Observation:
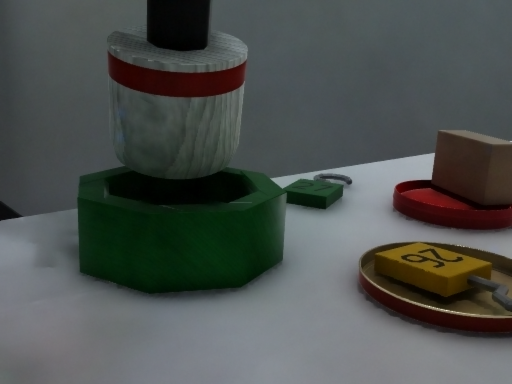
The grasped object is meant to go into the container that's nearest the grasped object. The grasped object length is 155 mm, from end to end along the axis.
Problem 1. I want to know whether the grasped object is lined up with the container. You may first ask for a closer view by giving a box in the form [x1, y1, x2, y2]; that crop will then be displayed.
[30, 0, 320, 290]
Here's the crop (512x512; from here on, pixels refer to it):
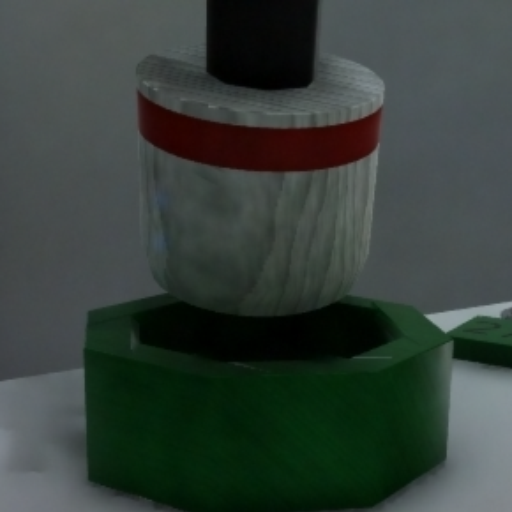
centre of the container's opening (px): [267, 324]
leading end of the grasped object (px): [255, 267]
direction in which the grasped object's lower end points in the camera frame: [-0.10, 0.86, 0.49]
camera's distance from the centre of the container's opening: 22.3 cm
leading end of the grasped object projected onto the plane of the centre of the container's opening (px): [255, 303]
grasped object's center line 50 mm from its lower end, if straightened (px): [258, 47]

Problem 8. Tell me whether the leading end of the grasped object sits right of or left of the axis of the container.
left

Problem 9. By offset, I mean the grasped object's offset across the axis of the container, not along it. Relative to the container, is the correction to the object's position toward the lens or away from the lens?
Toward the lens

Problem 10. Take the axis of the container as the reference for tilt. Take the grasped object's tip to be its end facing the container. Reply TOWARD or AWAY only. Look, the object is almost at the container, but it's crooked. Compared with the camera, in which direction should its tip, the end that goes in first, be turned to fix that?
TOWARD

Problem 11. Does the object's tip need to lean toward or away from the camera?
It needs to lean toward the camera.

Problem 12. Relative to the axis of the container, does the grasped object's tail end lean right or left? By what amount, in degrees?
right, 1°

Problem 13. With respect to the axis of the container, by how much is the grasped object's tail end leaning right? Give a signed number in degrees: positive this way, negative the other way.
1
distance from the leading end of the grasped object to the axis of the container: 21.0 mm
